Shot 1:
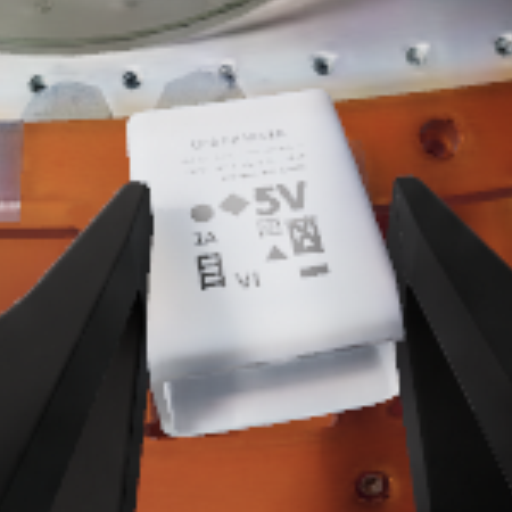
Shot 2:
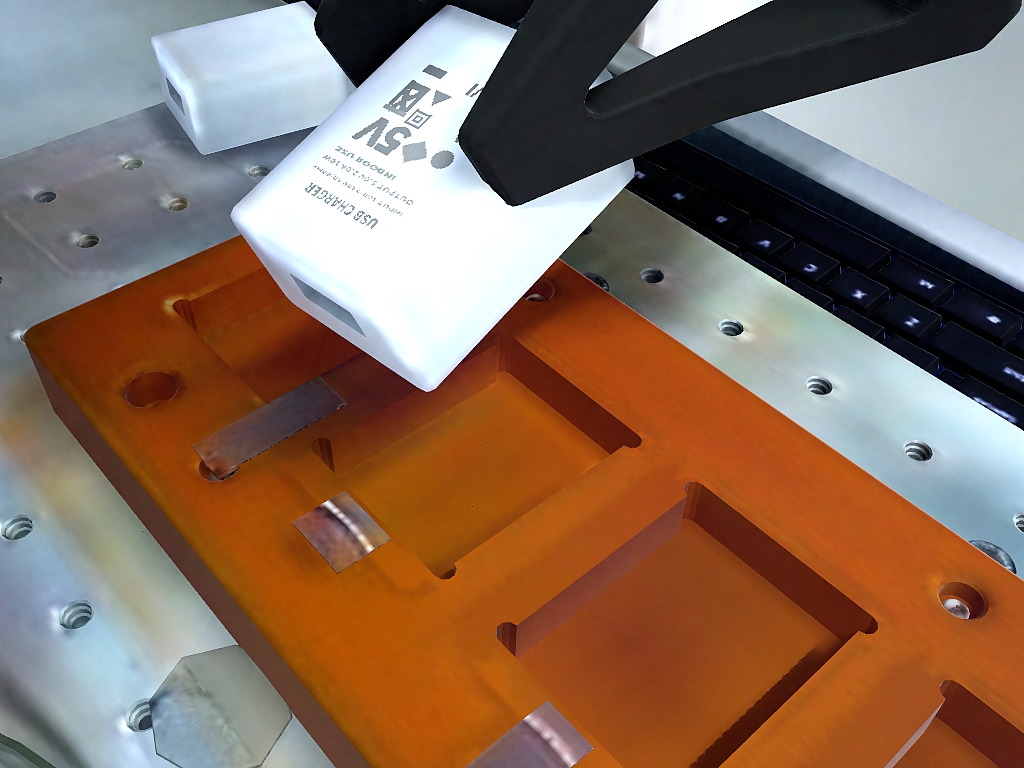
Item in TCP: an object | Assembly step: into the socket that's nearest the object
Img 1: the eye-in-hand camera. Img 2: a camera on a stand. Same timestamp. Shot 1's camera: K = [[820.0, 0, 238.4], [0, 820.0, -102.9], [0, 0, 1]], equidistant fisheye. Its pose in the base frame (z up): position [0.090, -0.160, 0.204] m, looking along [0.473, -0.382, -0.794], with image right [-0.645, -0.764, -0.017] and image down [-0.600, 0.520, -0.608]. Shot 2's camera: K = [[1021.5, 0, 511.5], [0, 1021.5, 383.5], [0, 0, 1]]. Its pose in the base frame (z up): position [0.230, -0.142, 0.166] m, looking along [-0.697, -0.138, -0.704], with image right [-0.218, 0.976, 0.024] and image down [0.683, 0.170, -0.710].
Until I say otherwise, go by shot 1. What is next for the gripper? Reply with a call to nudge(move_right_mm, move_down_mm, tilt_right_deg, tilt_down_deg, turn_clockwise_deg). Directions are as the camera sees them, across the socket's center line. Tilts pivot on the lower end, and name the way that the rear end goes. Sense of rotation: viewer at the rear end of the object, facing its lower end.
nudge(-4.9, -0.1, 0, 19, 6)
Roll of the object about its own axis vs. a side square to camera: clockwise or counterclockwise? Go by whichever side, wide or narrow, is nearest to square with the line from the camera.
counterclockwise
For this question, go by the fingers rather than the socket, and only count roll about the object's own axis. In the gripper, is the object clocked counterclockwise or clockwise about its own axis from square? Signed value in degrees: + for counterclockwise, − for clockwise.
9.9
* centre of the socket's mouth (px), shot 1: [231, 325]
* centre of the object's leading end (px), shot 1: [255, 292]
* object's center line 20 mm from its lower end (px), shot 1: [255, 224]
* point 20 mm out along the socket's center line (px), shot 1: [228, 311]
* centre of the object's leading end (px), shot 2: [459, 244]
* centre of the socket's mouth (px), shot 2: [477, 443]
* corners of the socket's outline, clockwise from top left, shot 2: [305, 445], [506, 331], [646, 440], [441, 584]
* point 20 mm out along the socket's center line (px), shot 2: [477, 362]
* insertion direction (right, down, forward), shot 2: [-0.02, 0.71, 0.70]
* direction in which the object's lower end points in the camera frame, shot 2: [0.24, 0.53, 0.81]
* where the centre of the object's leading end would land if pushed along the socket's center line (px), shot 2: [462, 426]
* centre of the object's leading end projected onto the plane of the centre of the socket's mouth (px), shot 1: [255, 325]
